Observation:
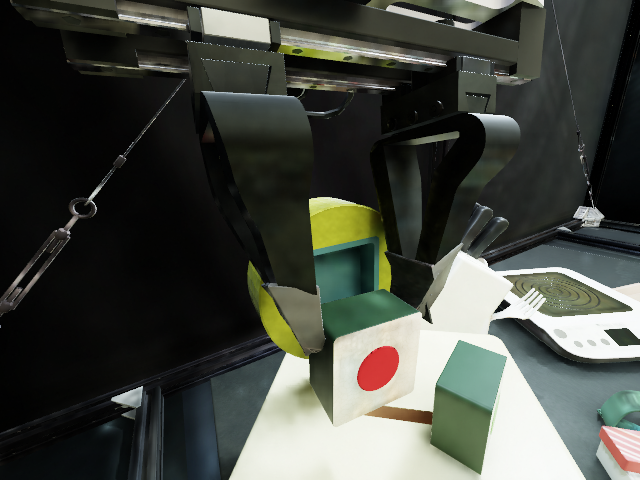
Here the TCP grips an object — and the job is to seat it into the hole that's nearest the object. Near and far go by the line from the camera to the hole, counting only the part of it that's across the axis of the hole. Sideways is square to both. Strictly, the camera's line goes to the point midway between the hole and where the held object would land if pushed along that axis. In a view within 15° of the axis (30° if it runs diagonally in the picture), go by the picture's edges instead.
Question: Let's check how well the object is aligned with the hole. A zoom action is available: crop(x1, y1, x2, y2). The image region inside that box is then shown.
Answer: crop(210, 160, 470, 420)
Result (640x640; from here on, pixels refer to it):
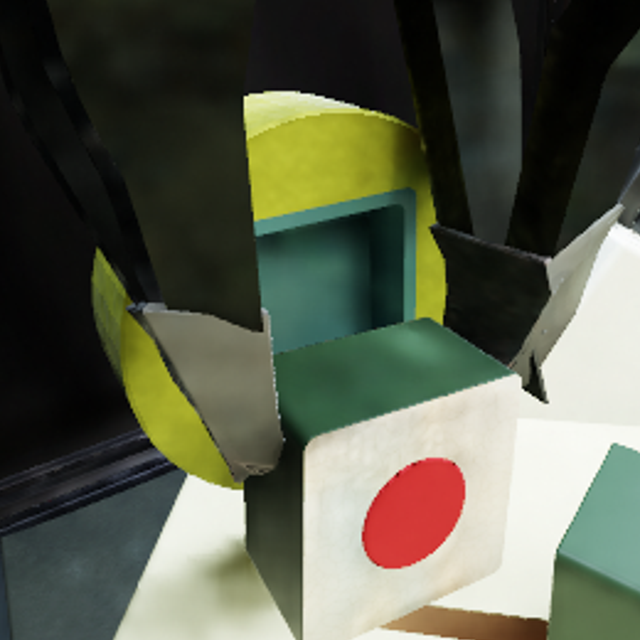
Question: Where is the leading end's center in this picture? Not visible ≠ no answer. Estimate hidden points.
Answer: (340, 431)
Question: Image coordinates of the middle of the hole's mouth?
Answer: (324, 312)
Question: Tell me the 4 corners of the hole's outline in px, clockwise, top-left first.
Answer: (226, 242), (404, 202), (404, 369), (242, 425)
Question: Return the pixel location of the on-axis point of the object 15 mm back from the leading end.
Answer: (390, 486)
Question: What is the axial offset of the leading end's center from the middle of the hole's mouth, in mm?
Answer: 21.6
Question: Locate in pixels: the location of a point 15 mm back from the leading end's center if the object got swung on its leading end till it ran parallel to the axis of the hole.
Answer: (391, 486)
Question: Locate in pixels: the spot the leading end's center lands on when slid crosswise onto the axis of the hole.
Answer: (386, 363)
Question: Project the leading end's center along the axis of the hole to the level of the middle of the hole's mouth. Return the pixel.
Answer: (283, 371)
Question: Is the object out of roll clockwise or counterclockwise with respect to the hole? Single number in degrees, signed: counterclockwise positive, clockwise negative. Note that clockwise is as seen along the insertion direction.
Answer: -3
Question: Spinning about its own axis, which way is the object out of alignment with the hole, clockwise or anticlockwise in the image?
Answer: It's out clockwise.
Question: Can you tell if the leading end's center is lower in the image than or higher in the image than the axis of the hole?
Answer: lower
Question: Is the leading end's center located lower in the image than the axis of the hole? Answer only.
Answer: yes
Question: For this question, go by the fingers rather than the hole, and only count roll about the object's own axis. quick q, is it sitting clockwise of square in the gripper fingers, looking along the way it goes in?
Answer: yes
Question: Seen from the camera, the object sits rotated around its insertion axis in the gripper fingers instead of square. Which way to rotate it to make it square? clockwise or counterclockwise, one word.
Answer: counterclockwise
